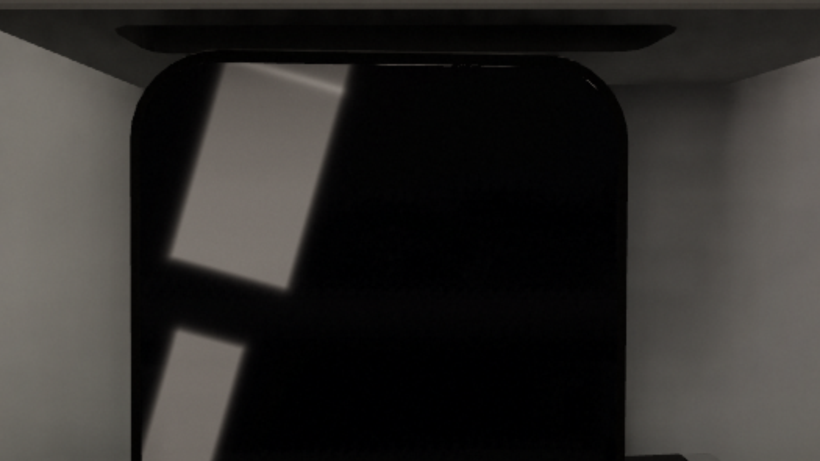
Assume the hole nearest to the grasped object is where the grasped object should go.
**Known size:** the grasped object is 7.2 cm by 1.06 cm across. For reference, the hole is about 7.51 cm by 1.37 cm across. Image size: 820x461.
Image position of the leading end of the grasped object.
[384, 55]
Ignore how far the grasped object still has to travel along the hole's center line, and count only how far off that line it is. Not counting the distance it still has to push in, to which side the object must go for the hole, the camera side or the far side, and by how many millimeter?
To the camera side, 5 mm.
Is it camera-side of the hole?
No.
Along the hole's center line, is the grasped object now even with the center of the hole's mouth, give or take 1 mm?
yes
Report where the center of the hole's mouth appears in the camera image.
[401, 40]
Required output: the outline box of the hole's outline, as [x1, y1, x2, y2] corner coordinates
[102, 24, 688, 53]
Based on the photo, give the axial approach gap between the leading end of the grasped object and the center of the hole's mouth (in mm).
1
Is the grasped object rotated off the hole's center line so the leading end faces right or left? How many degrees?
1.2° right
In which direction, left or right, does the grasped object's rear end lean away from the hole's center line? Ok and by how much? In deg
1.2° left
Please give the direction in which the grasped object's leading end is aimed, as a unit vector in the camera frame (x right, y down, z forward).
[0.00, -1.00, -0.01]
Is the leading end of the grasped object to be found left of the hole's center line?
yes
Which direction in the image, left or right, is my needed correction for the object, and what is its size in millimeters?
Right, 3 mm
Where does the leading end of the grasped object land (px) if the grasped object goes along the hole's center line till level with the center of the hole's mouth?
[384, 48]
